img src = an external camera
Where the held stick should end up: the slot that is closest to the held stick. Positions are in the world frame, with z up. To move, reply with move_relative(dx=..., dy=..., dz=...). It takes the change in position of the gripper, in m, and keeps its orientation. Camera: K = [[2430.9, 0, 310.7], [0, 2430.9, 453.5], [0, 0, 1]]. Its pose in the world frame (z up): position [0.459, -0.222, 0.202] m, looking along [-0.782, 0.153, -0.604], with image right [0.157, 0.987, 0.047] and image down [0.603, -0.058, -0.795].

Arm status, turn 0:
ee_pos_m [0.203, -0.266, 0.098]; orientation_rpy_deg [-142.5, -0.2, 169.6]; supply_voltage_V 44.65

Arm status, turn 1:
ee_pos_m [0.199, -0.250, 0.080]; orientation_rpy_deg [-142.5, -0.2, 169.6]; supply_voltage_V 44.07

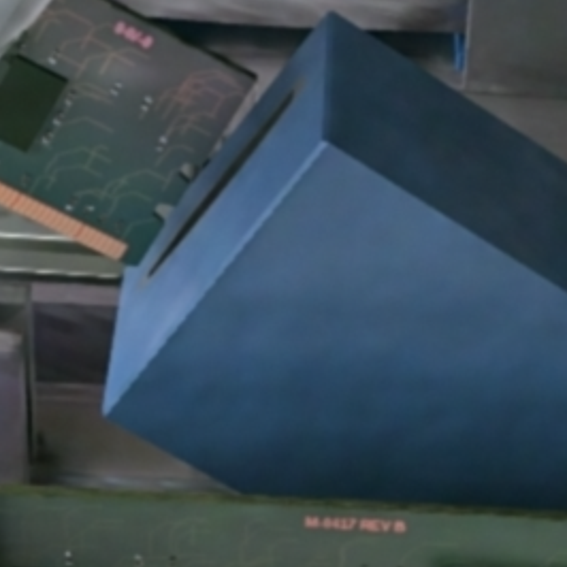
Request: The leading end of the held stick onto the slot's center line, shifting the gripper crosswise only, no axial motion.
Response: move_relative(dx=0.000, dy=0.000, dz=0.000)

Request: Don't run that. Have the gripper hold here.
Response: move_relative(dx=0.000, dy=0.000, dz=0.000)
